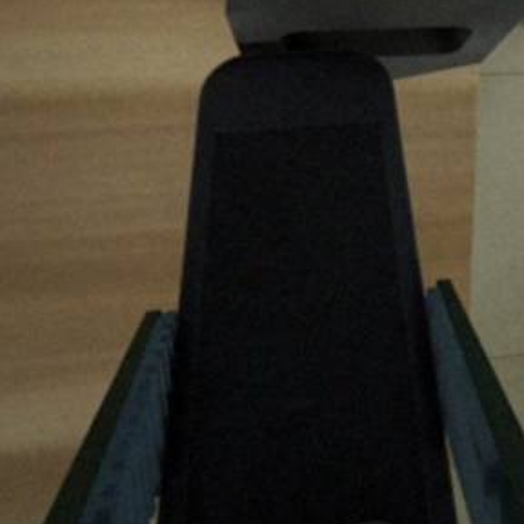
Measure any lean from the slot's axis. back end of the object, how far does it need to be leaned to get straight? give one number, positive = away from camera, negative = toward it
+13.4°
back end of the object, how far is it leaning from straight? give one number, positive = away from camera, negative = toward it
-13.4°
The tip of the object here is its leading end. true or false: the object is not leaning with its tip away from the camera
false
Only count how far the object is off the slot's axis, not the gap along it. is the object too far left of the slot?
yes
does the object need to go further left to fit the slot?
no
